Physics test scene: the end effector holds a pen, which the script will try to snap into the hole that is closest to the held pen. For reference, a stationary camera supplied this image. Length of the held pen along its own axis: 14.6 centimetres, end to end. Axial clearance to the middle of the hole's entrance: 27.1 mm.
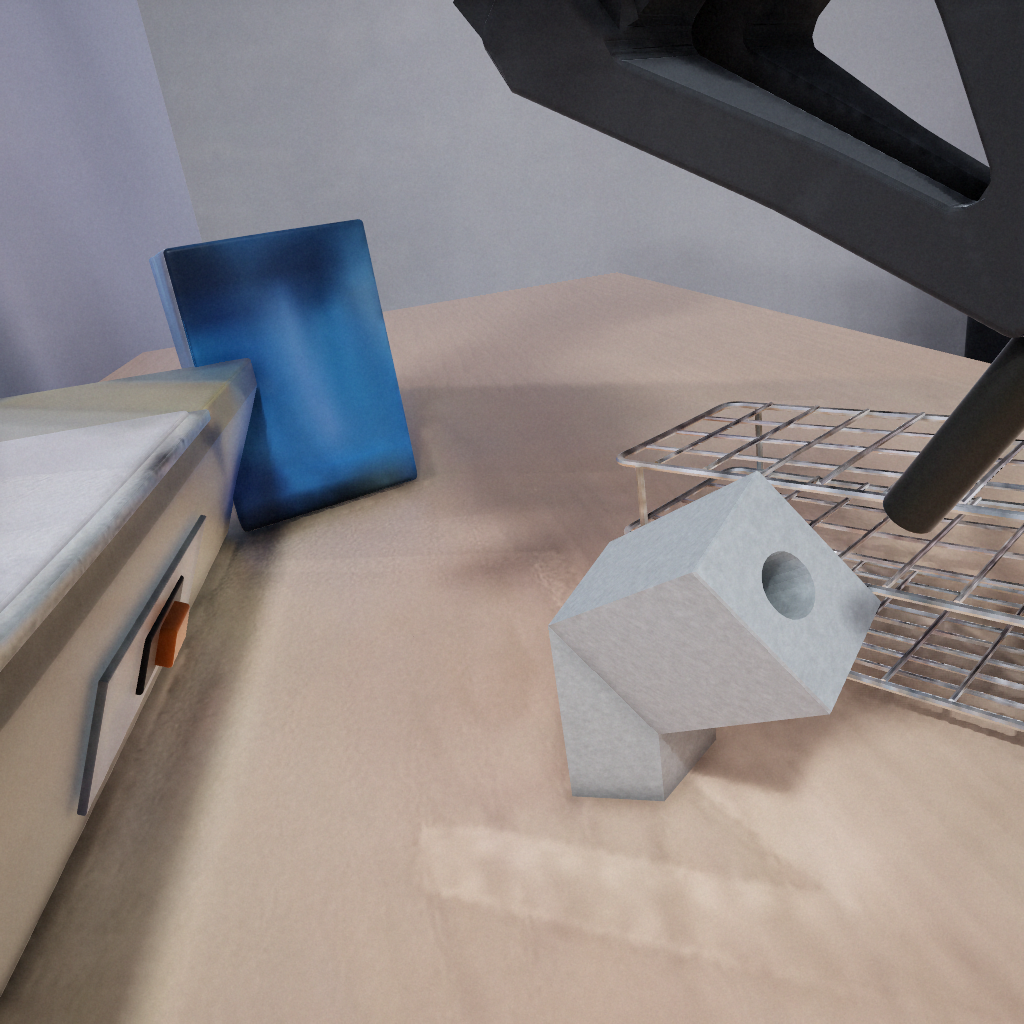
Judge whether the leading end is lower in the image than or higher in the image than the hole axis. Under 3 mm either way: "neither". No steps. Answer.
higher

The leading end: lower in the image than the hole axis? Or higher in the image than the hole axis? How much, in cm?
0.45 cm higher

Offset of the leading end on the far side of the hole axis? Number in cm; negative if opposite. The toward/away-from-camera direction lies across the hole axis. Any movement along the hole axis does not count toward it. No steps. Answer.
-0.25

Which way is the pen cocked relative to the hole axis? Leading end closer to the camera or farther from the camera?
farther

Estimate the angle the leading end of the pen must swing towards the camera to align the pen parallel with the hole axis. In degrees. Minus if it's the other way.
4

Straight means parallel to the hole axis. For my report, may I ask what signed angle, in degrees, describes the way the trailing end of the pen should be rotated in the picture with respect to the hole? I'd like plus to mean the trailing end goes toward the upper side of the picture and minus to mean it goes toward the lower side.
-26°

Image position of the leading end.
(906, 515)

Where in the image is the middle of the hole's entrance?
(788, 585)

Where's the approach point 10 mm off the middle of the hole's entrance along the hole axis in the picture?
(835, 571)

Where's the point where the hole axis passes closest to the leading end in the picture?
(929, 542)

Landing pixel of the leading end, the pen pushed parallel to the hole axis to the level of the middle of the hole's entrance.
(769, 562)
